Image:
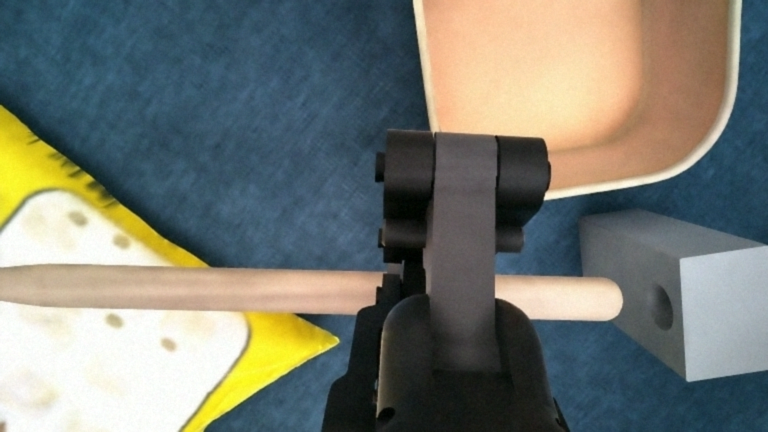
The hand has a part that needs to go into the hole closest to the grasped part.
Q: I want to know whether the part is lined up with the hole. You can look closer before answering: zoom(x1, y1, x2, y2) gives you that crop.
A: zoom(438, 102, 768, 432)
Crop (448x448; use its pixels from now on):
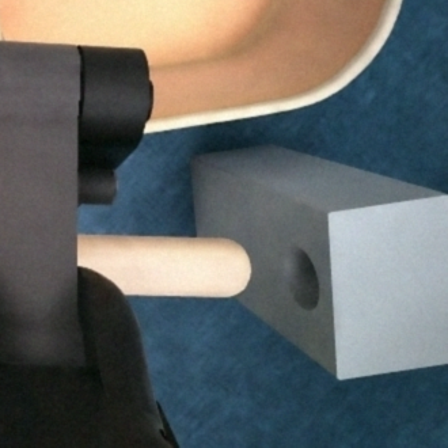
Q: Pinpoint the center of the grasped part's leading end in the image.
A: [243, 268]
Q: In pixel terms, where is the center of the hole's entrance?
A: [301, 277]
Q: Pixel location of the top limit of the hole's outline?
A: [292, 245]
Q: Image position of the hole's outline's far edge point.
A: [286, 279]
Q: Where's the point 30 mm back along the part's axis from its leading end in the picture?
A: [129, 265]
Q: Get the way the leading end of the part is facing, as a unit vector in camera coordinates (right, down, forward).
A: [1.00, 0.04, 0.07]
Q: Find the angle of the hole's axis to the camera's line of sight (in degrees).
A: 64°
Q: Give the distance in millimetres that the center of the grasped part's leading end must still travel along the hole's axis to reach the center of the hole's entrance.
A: 19.0 mm
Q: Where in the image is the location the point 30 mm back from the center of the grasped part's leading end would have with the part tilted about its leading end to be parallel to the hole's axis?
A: [128, 285]
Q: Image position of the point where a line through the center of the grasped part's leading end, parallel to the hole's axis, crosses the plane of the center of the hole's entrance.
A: [315, 257]
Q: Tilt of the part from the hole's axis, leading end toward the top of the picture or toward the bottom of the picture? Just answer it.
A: Down
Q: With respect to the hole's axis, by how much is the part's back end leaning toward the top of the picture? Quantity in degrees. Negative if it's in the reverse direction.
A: +9
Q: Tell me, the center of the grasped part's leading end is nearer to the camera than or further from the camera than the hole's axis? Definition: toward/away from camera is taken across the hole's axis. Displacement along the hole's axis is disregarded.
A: Nearer
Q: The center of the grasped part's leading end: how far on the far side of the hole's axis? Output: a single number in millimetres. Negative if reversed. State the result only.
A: -10.5
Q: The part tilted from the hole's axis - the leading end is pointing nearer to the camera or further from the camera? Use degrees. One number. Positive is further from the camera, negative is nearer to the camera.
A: +6
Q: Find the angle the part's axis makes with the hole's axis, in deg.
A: 11°
